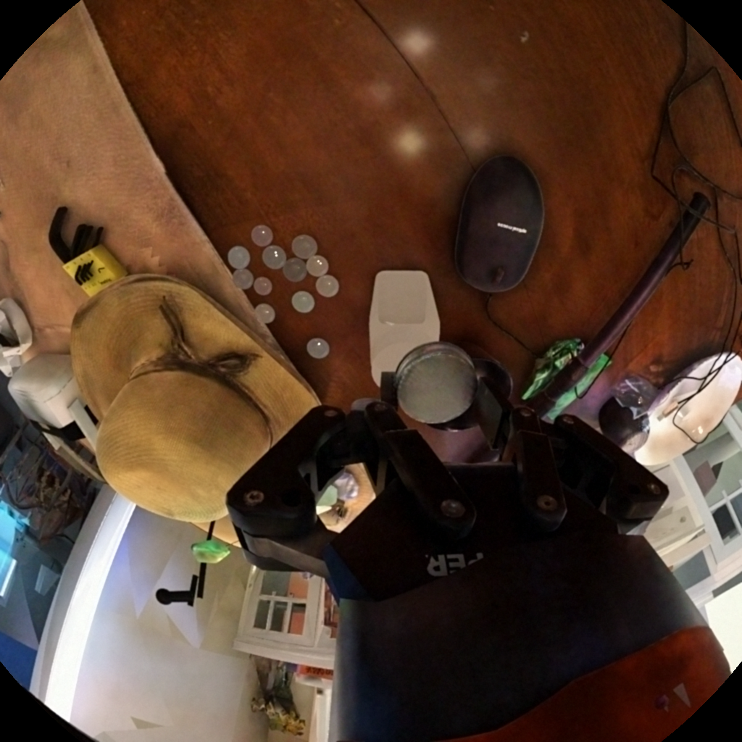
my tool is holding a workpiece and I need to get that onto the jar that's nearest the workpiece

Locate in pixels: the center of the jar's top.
[405, 370]

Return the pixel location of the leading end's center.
[434, 379]

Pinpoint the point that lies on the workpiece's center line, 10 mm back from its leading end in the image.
[437, 389]

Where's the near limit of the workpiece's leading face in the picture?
[431, 341]

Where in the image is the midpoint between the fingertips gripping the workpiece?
[434, 388]

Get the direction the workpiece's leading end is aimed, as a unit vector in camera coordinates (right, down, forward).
[0.02, -0.49, 0.87]

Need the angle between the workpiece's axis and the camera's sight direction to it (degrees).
32.4 degrees

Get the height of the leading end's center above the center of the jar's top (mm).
9 mm

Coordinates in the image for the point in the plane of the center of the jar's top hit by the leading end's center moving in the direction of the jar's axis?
[433, 368]

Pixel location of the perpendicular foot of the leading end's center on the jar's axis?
[405, 381]

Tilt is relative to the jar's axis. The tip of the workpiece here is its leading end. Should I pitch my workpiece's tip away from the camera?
No.

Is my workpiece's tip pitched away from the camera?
Yes.

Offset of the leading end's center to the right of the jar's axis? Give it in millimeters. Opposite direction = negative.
16

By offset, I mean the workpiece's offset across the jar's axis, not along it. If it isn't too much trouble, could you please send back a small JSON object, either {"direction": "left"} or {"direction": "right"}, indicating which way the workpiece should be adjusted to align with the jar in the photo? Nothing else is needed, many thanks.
{"direction": "left"}

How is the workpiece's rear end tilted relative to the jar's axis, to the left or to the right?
right
